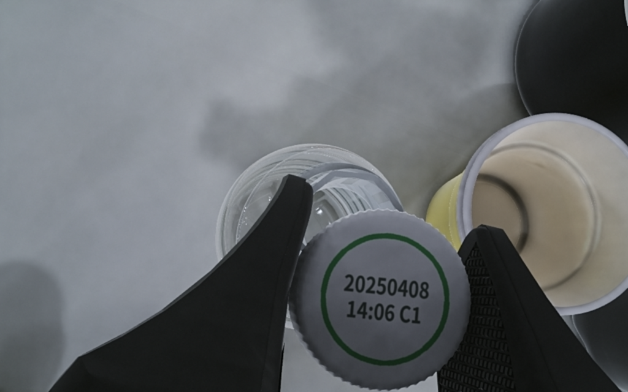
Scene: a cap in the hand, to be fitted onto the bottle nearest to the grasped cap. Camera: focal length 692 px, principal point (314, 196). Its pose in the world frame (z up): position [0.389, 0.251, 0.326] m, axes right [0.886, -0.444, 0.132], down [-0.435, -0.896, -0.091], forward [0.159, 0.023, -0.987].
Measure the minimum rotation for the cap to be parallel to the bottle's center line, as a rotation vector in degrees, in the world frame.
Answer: [2, 1, 0]

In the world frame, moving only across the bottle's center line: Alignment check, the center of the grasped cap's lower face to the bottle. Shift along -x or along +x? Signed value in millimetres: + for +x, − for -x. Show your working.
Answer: Move right ≈ 0.3 mm, along [0.89, -0.45, 0.00]
Move down in the image ≈ -14.5 mm, along [-0.45, -0.89, 0.00]
x: 0.3 × 0.89 + -14.5 × -0.45 = 6.8 mm
Final answer: 6.8

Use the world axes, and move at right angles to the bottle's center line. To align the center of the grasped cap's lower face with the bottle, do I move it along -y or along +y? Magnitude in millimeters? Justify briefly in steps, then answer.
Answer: Move right ≈ 0.3 mm, along [0.89, -0.45, 0.00]
Move down in the image ≈ -14.5 mm, along [-0.45, -0.89, 0.00]
y: 0.3 × -0.45 + -14.5 × -0.89 = 12.8 mm
Final answer: 12.8 mm +y

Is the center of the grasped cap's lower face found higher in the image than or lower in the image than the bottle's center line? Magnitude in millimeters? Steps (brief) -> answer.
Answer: Leading end at (369, 296), bottle at (350, 225)
Gap along the axis ≈ 20.6 mm
Pushed straight on, it lands at (349, 291)
Its miss has a component of 66.5 px down in the image
Scale that way ≈ 4.58 px/mm
Offset = 66.5 / 4.58 = 14.5 mm
Final answer: 14.5 mm lower

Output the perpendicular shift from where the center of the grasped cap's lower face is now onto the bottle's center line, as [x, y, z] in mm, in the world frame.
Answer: [6.7, 12.9, 0.0]

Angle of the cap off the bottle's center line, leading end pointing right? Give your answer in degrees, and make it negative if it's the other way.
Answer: 1

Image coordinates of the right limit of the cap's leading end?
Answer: (450, 296)

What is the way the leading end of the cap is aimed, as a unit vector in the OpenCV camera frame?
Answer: [-0.11, 0.12, 0.99]

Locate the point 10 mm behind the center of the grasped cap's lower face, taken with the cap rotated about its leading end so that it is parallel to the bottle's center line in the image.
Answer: (382, 299)
